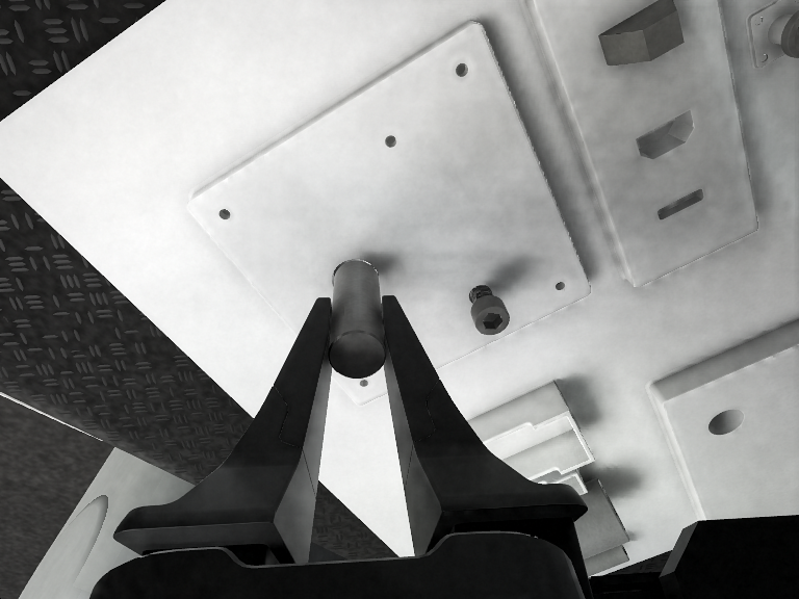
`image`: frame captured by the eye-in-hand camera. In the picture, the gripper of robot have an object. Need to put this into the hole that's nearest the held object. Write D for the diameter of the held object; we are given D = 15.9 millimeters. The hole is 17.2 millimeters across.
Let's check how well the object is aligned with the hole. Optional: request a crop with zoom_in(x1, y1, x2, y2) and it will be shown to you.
zoom_in(250, 250, 460, 460)
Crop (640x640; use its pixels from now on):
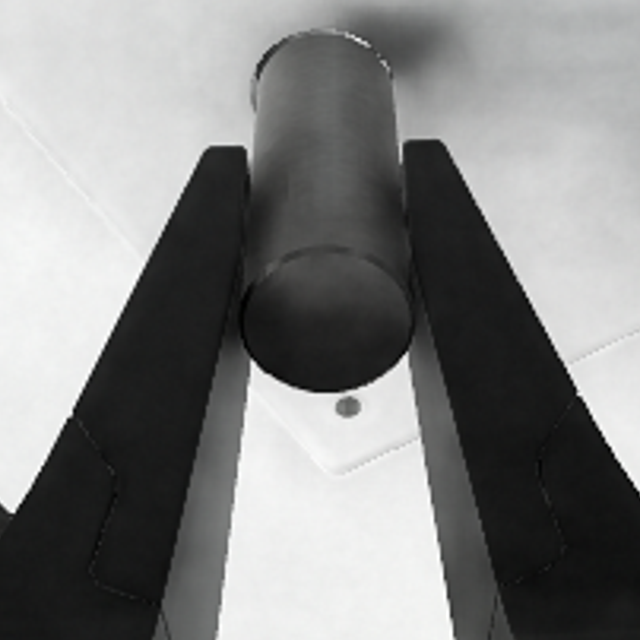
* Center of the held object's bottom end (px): (325, 94)
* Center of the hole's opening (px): (322, 92)
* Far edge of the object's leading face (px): (327, 154)
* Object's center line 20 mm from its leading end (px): (326, 173)
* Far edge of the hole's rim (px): (324, 152)
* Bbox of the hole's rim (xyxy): [251, 30, 391, 151]
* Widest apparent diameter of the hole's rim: 141 px
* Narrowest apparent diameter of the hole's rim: 121 px
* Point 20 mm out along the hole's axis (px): (324, 181)
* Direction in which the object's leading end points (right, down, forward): [-0.08, -0.45, 0.89]
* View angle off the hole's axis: 30°
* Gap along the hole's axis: 7 mm
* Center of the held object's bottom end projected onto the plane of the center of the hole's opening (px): (324, 67)
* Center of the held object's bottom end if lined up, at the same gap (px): (323, 120)
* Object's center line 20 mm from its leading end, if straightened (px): (328, 186)

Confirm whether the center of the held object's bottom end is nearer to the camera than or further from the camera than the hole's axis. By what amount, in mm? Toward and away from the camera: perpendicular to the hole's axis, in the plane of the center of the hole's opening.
Nearer, 4 mm

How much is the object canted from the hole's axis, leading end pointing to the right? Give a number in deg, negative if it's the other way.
1

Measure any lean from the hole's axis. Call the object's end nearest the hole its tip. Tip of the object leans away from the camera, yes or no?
Yes

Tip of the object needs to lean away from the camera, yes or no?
No
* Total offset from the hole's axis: 4 mm
